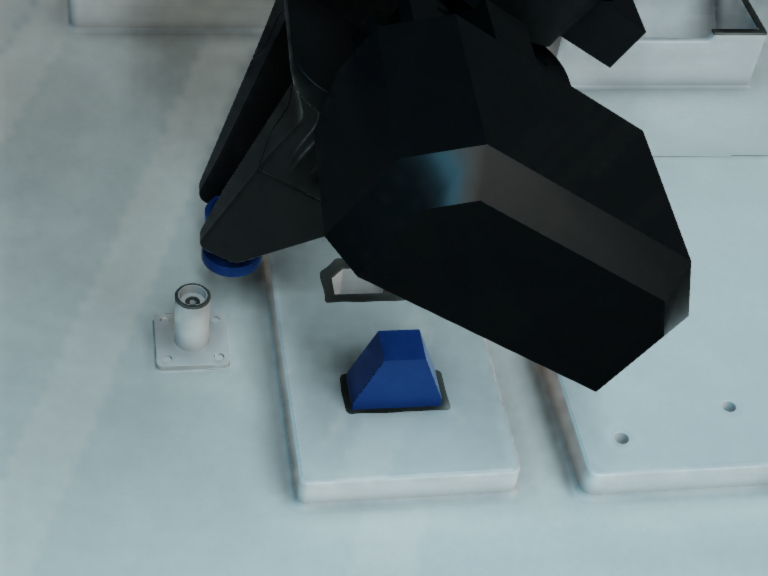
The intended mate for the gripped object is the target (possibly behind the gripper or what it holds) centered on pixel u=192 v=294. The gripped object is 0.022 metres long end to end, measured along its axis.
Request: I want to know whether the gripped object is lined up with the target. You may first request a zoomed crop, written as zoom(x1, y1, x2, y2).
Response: zoom(100, 170, 300, 370)
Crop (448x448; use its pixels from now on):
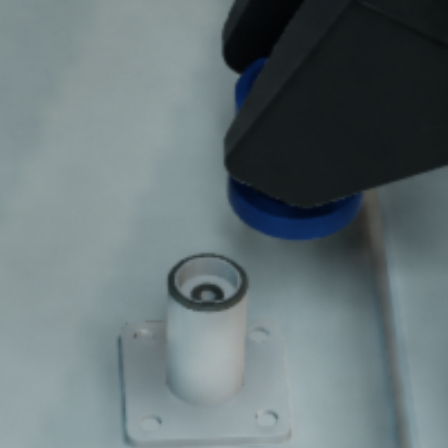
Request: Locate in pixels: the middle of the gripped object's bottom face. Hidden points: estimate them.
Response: (295,195)
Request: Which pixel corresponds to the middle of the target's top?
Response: (207,279)
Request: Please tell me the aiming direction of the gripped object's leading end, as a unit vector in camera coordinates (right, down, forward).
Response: [-0.11, 0.71, 0.70]
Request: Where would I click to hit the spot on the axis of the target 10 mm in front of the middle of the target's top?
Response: (209,211)
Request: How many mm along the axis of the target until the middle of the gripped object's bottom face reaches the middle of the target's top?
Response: 4.8 mm
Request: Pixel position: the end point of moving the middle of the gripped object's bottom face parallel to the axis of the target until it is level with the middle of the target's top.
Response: (293,227)
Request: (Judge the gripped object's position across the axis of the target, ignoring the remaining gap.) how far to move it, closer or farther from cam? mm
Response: closer, 8.4 mm
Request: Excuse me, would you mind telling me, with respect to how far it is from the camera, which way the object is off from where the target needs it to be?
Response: Too far from the camera
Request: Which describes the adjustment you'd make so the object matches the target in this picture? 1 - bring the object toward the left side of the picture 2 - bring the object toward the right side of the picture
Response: 1
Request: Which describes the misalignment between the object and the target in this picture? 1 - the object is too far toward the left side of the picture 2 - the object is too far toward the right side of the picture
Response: 2
